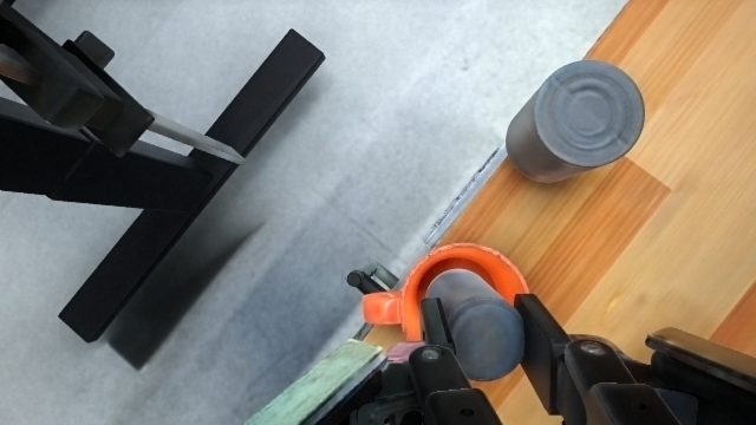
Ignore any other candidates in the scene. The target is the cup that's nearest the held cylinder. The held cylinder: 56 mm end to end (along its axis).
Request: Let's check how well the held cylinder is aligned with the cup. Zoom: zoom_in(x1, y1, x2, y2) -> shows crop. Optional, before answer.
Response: zoom_in(330, 160, 580, 410)
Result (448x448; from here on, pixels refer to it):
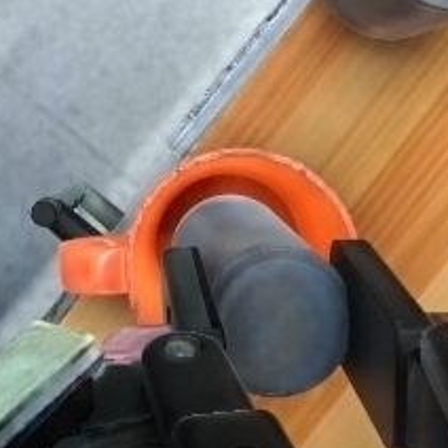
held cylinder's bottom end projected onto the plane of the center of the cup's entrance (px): (225,247)
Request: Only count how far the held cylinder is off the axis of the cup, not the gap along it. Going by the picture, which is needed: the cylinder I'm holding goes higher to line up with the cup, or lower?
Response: lower
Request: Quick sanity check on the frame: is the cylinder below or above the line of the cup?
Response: Above
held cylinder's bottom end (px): (229,253)
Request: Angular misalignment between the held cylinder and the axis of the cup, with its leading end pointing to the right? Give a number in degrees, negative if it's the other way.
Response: -4
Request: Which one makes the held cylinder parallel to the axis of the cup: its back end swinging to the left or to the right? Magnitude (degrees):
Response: 4 degrees left
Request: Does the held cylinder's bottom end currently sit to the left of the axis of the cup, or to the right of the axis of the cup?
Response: left
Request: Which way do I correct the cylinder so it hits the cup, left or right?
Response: right
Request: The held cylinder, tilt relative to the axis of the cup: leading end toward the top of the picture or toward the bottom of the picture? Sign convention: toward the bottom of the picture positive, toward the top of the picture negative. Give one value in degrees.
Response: -6
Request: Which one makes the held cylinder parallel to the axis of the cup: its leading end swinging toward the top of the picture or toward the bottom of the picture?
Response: down
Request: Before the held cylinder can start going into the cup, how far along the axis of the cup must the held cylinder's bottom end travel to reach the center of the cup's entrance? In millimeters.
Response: Unclear from nearly end-on: probably 6 to 29 mm. A look from the side would help.
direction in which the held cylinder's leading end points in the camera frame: [0.00, -0.05, 1.00]
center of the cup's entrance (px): (242,266)
